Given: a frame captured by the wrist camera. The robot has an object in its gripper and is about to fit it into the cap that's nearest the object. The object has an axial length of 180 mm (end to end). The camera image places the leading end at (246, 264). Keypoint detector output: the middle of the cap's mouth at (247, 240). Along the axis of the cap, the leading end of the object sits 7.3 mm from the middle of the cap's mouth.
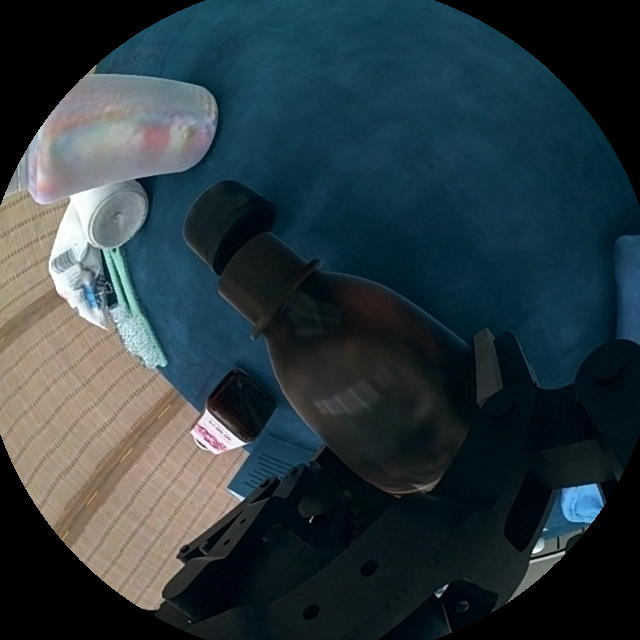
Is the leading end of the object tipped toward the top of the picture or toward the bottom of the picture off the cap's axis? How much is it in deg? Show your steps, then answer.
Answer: Leading end at (246, 264)
50 mm back along its center line: (365, 367)
If it were straight, that would be at (368, 365)
The difference has a component of 3.5 px toward the bottom of the picture
At about 3.15 px/mm, that's 3.5 / 3.15 = 1.1 mm
Its tail end leans asin(1.1 / 50) = 1° that way, so its leading end points toward the top of the picture
Answer: 1 degree up
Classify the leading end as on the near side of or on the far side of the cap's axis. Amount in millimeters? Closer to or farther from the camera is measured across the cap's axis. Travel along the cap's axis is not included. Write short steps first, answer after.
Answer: Leading end at (246, 264), cap at (247, 240)
Gap along the axis ≈ 7.3 mm
Pushed straight in, it lands at (231, 250)
Its miss has a component of 5.9 px to the near side
Scale that way ≈ 1.21 px/mm
Offset = 5.9 / 1.21 = 4.9 mm
Answer: 4.9 mm to the near side
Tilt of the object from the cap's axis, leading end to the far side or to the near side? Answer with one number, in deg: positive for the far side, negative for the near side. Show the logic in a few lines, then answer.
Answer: Leading end at (246, 264)
50 mm back along its center line: (365, 367)
If it were straight, that would be at (368, 365)
The difference has a component of 0.6 px to the far side
At about 1.0 px/mm, that's 0.6 / 1.0 = 0.6 mm
Its tail end leans asin(0.6 / 50) = 1° that way, so its leading end points to the near side
Answer: -1
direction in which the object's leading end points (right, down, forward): [-0.75, -0.66, -0.05]
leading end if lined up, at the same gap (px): (262, 252)
